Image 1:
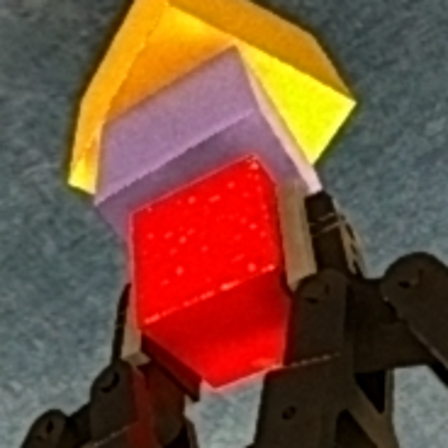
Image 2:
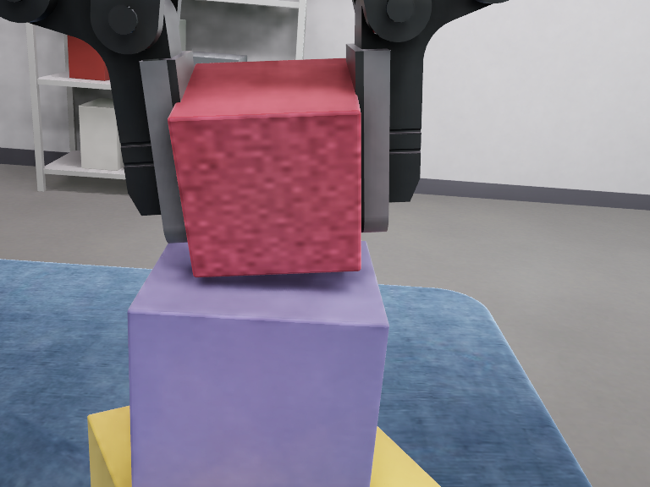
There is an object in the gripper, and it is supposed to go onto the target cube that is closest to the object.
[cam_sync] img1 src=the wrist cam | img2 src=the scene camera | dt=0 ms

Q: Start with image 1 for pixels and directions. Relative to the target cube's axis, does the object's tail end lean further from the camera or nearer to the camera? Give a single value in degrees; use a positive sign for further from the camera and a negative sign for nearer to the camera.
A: +14
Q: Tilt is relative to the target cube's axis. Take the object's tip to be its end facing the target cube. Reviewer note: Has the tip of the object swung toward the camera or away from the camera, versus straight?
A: The tip has swung 14° toward the camera.
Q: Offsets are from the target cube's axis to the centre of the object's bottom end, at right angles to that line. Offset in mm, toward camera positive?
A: 5.3 mm
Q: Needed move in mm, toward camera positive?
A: -5.3 mm
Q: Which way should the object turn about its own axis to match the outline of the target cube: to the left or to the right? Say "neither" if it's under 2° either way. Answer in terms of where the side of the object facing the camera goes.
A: neither
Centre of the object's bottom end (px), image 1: [225, 224]
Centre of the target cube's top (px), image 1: [223, 225]
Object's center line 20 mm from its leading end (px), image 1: [234, 285]
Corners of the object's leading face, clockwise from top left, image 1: [130, 213], [254, 152], [314, 234], [201, 284]
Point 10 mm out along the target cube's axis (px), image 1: [227, 247]
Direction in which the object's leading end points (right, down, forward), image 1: [-0.09, -0.78, 0.62]
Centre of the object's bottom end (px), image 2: [280, 232]
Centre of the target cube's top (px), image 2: [266, 269]
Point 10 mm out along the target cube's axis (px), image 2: [269, 227]
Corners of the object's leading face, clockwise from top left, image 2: [213, 200], [351, 195], [361, 272], [193, 278]
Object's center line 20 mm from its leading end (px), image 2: [273, 151]
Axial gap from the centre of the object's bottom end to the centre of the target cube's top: 7.3 mm
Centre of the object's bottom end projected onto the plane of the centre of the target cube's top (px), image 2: [278, 262]
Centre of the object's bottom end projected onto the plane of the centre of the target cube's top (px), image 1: [222, 209]
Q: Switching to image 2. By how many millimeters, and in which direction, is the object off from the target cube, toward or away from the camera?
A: 4.7 mm away from the camera
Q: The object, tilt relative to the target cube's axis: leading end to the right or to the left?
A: Right
